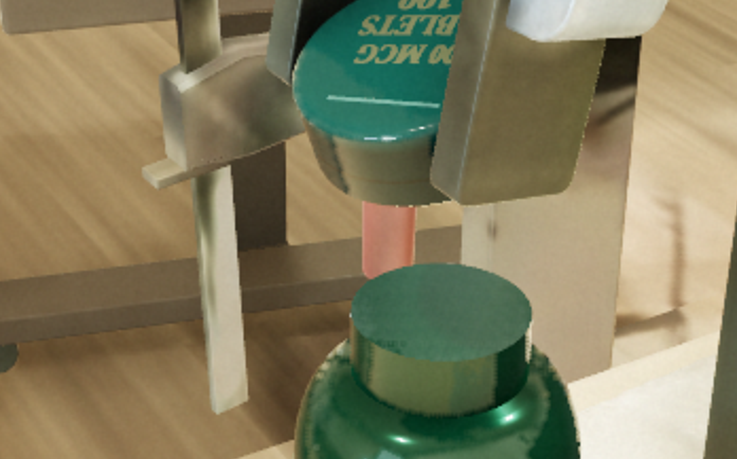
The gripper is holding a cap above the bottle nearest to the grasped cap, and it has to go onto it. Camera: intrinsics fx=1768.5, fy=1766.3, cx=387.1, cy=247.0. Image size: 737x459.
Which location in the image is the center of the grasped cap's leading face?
(441, 119)
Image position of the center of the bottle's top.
(441, 309)
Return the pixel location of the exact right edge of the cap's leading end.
(570, 95)
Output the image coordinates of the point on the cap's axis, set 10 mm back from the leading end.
(424, 68)
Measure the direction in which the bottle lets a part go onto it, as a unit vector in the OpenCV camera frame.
[-0.01, 0.86, 0.51]
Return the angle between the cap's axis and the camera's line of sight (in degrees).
52.8°
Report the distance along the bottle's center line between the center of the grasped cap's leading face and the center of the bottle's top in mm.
39.6 mm
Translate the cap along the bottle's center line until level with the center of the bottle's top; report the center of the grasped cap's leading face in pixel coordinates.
(434, 336)
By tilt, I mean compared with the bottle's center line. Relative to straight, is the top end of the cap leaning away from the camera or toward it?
It leans 12.4 degrees toward the camera.
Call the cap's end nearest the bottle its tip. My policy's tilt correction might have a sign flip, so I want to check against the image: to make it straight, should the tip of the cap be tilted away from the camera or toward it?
The tip should be tilted toward the camera.
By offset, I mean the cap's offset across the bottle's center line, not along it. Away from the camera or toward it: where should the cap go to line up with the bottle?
Away from it
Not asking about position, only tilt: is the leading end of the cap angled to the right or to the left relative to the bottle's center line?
right
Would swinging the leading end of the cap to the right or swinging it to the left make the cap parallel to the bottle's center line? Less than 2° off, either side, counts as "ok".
left
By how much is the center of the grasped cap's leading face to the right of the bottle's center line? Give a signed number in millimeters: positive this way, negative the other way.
-0.9
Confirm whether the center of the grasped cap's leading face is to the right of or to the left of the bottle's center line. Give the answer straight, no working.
left
